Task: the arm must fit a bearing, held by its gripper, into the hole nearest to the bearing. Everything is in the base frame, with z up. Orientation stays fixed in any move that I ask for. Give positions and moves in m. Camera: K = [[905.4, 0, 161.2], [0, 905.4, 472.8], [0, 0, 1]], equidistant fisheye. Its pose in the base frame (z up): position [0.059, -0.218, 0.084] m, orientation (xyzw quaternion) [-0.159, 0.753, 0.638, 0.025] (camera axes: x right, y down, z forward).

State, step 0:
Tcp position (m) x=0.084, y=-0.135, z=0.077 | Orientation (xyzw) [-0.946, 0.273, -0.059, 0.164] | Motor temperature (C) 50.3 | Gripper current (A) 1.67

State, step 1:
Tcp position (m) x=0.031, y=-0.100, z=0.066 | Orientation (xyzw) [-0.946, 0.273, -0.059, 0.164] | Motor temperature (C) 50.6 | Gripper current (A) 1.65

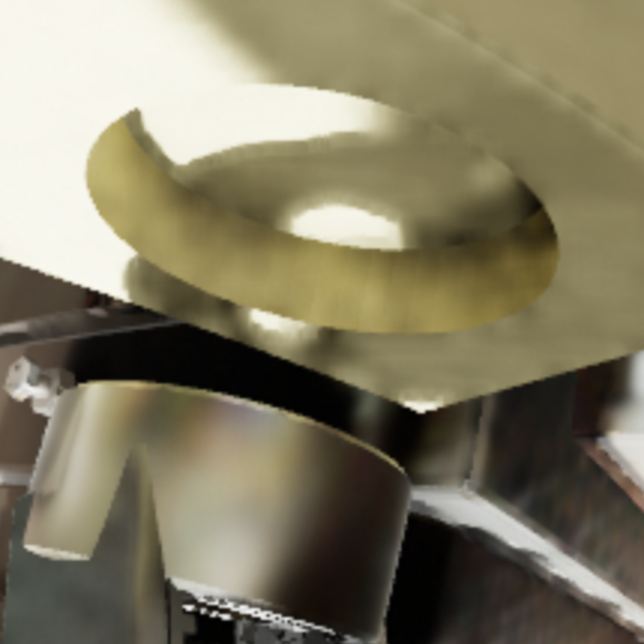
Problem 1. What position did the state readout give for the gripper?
x=0.031, y=-0.100, z=0.066
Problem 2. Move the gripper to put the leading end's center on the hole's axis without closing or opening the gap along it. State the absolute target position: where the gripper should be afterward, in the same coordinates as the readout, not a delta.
x=0.034, y=-0.129, z=0.066
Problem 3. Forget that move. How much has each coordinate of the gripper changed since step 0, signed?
x=-0.053, y=0.035, z=-0.011
